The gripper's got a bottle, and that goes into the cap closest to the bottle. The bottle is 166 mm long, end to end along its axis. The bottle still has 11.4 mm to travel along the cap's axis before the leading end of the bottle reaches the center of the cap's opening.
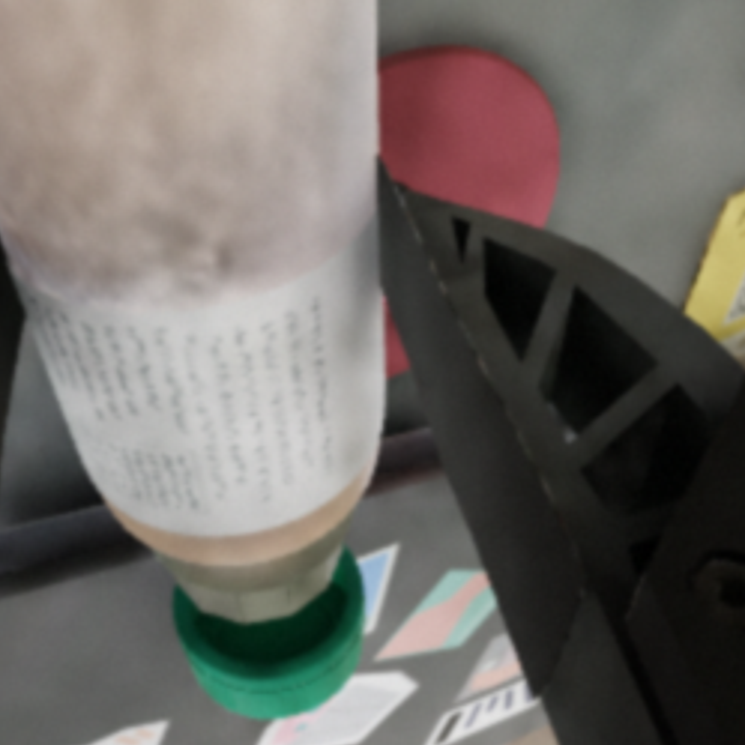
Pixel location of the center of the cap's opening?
(267, 590)
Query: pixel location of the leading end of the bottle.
(256, 546)
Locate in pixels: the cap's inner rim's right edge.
(346, 575)
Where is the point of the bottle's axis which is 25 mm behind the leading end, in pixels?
(240, 467)
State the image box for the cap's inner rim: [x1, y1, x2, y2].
[187, 526, 348, 663]
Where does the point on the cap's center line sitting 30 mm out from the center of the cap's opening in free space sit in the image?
(250, 495)
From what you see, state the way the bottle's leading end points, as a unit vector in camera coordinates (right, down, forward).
[0.11, 0.74, 0.67]
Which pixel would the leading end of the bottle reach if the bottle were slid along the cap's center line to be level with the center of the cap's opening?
(262, 580)
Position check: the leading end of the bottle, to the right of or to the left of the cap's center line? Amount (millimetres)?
Left, 0.6 mm
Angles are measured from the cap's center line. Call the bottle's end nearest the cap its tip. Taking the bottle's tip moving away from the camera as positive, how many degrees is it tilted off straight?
3°
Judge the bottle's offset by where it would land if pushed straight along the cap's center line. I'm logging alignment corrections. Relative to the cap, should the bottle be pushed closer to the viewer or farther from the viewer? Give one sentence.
It should be pushed closer to the viewer.
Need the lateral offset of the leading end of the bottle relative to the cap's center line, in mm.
2.9 mm
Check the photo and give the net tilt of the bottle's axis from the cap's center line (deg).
3 deg
